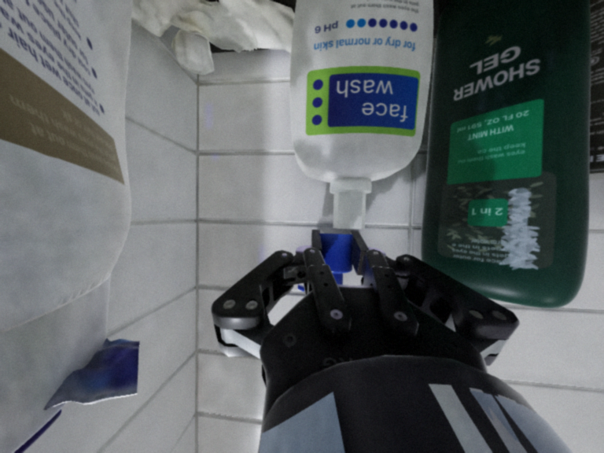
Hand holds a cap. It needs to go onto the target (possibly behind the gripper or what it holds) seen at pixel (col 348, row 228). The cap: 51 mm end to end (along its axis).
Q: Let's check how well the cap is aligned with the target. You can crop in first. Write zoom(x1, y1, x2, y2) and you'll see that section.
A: zoom(300, 200, 400, 300)
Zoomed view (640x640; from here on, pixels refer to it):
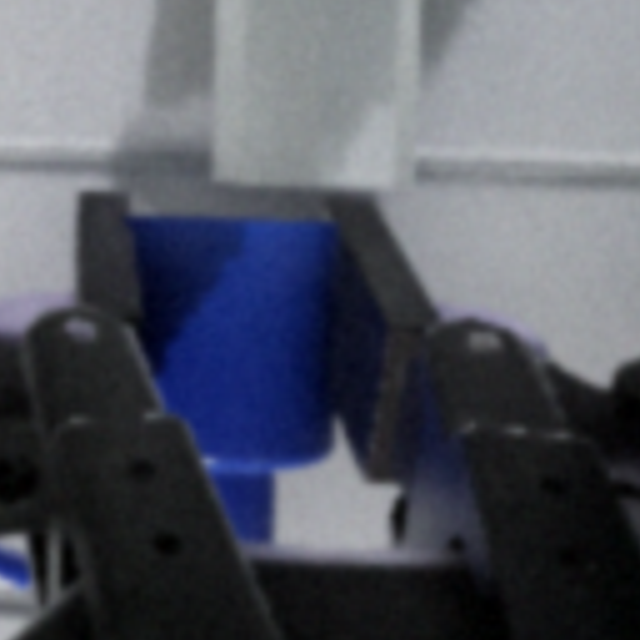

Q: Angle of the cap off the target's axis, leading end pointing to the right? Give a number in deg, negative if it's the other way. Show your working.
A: Leading end at (227, 218)
30 mm back along its center line: (223, 442)
If it were straight, that would be at (220, 438)
The difference has a component of 3.1 px to the right
At about 7.47 px/mm, that's 3.1 / 7.47 = 0.4 mm
Its tail end leans asin(0.4 / 30) = 1° that way, so its leading end points to the left
Answer: -1

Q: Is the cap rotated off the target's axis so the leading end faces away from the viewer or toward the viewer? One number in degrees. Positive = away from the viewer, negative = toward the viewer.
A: +4
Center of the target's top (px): (311, 183)
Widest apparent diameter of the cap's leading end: 223 px
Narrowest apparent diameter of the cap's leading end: 3 px
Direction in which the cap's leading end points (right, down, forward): [0.03, -1.00, 0.04]
